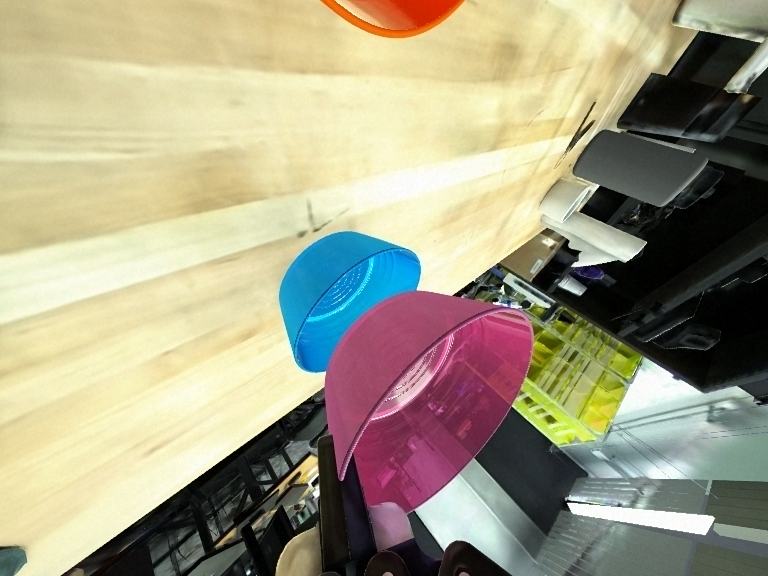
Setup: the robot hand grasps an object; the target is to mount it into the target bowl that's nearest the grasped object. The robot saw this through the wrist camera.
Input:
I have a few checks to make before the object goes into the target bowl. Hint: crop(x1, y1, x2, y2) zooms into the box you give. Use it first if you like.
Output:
crop(110, 110, 510, 510)
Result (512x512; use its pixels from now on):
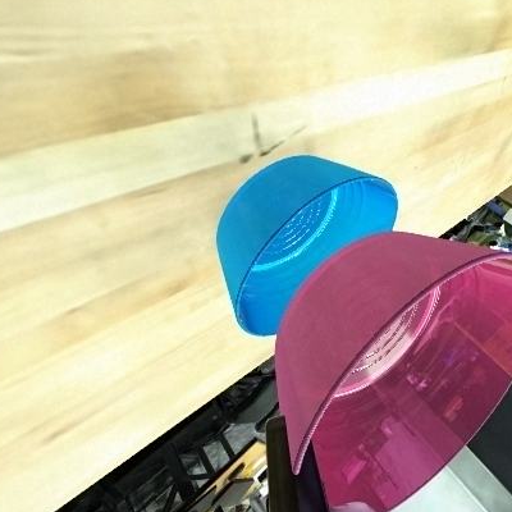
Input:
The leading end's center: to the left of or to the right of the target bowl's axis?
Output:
left
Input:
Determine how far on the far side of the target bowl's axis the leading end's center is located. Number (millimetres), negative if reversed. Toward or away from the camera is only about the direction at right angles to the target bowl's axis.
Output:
-15.5
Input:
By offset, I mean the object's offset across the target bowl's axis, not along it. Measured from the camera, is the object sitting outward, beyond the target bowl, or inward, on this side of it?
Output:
Inward
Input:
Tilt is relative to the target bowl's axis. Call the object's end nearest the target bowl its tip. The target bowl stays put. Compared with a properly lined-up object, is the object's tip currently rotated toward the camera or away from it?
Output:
The tip is rotated 22° away from the camera.
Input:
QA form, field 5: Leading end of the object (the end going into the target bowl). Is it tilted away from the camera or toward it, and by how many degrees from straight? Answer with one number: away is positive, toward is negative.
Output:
22°
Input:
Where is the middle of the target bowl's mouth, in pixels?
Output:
[328, 263]
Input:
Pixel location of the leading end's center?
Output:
[367, 318]
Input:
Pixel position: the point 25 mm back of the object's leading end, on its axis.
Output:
[400, 353]
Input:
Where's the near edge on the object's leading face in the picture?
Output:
[314, 266]
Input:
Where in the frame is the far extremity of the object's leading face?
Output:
[402, 353]
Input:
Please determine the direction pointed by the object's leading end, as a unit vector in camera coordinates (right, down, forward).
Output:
[-0.53, -0.38, 0.76]
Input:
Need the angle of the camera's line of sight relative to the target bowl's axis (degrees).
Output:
64
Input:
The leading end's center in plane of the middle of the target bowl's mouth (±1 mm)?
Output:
no
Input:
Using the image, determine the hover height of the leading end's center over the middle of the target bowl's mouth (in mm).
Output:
43.9
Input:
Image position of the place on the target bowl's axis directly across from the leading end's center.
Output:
[379, 316]
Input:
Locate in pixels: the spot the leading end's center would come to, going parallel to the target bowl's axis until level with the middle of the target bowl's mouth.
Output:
[312, 260]
